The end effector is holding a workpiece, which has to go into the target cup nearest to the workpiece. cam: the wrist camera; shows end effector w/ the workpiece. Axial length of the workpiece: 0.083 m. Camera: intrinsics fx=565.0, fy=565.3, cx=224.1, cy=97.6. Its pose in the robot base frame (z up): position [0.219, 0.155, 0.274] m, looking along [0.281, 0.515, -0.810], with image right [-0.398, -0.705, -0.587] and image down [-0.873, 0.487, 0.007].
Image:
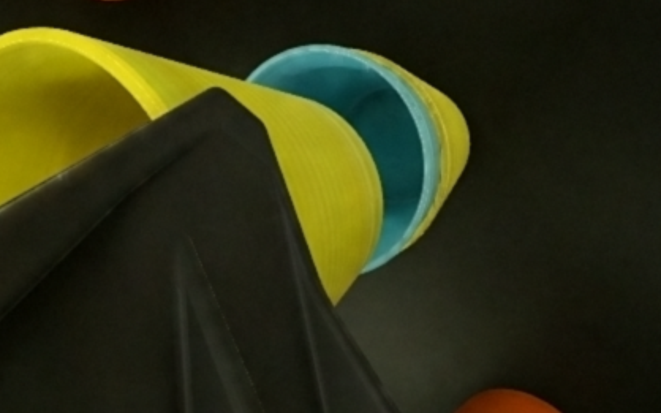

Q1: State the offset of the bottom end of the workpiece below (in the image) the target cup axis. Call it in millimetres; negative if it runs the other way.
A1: 8
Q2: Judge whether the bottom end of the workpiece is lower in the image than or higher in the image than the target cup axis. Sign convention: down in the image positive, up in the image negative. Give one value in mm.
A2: 8
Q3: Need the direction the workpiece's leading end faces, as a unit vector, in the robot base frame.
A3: [0.01, 0.00, -1.00]
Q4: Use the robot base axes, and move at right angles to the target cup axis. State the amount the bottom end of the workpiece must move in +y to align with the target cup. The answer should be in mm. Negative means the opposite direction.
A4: 6
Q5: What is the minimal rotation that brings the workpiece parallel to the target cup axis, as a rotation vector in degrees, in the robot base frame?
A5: [0, 0, 0]
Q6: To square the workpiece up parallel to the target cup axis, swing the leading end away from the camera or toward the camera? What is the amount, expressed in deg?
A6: 0°
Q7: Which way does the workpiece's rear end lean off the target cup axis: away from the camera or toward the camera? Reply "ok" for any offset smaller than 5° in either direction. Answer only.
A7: ok
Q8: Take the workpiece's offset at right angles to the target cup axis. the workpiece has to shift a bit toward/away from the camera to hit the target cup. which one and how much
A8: away, 8 mm
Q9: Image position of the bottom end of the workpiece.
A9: (288, 194)
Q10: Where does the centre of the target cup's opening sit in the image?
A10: (313, 160)
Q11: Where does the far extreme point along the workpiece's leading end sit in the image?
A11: (212, 212)
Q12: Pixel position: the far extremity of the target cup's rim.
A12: (228, 183)
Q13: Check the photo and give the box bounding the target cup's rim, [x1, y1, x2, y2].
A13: [226, 52, 423, 271]
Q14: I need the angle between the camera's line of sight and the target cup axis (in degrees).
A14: 28°
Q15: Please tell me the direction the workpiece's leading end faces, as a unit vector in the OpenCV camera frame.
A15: [0.59, -0.01, 0.81]
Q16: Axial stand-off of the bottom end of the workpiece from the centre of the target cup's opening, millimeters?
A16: 35 mm
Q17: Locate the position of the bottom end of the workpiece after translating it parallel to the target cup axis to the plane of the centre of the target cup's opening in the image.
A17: (341, 179)
